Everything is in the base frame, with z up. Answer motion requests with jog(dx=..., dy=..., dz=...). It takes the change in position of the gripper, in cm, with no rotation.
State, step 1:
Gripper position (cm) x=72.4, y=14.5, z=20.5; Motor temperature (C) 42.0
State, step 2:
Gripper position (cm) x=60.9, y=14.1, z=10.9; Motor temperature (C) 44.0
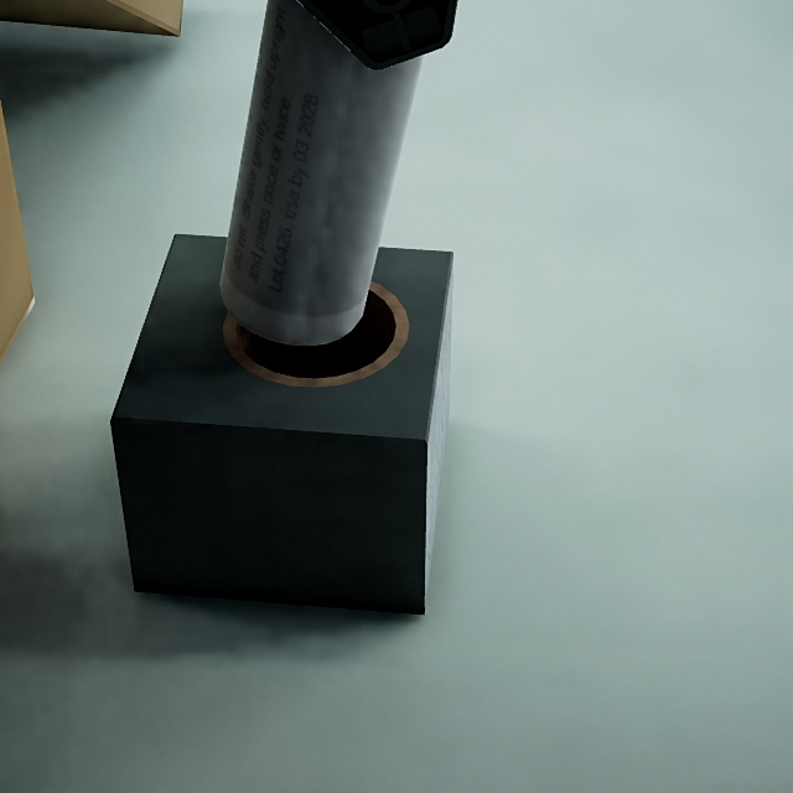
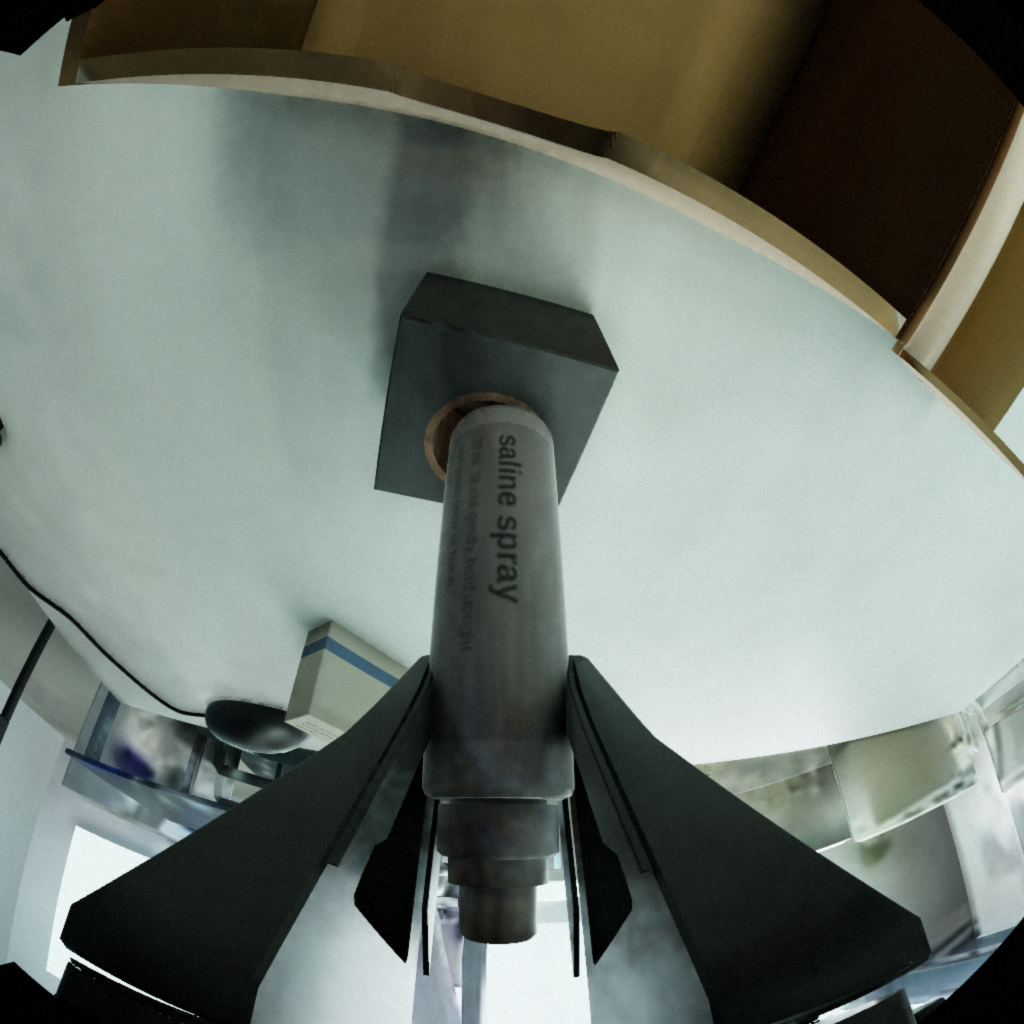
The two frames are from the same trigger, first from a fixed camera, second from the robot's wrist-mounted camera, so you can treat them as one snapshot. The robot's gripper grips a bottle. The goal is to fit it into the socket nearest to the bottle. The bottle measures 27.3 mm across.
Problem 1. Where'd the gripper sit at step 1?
x=72.4, y=14.5, z=20.5
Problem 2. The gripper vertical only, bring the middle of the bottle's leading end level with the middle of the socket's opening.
jog(dx=0.0, dy=0.0, dz=-0.2)
